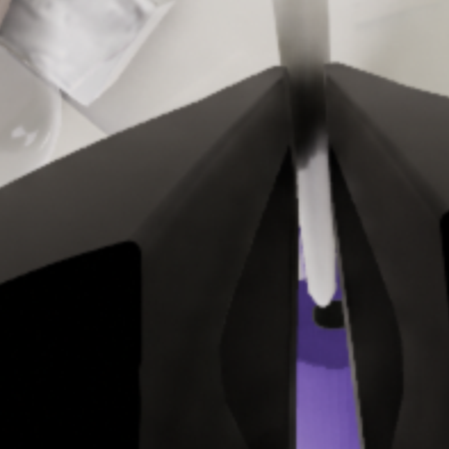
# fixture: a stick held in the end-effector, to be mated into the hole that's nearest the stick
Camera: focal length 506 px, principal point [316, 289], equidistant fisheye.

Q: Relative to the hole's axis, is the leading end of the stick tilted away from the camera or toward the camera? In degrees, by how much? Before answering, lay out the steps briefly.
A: Leading end at [323, 302]
50 mm back along its center line: [306, 69]
If it were straight, that would be at [305, 62]
The difference has a component of 6.0 px toward the camera
At about 1.52 px/mm, that's 6.0 / 1.52 = 3.9 mm
Its rear end leans asin(3.9 / 50) = 4° that way, so its leading end points away from the camera
=> away, 4 degrees
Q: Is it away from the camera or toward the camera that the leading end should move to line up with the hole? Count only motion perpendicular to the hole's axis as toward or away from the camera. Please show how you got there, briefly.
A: Leading end at [323, 302], hole at [337, 314]
Gap along the axis ≈ 9.7 mm
Pushed straight in, it lands at [325, 335]
Its miss has a component of 20.3 px toward the camera
Scale that way ≈ 3.02 px/mm
Offset = 20.3 / 3.02 = 6.7 mm
=> away
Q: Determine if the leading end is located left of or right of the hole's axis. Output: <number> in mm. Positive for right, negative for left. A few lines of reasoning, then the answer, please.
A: Leading end at [323, 302], hole at [337, 314]
Gap along the axis ≈ 9.7 mm
Pushed straight in, it lands at [325, 335]
Its miss has a component of 13.0 px left
Scale that way ≈ 4.39 px/mm
Offset = 13.0 / 4.39 = 3.0 mm
=> -3.0
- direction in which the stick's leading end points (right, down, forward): [0.06, 0.72, 0.69]
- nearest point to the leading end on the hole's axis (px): [335, 281]
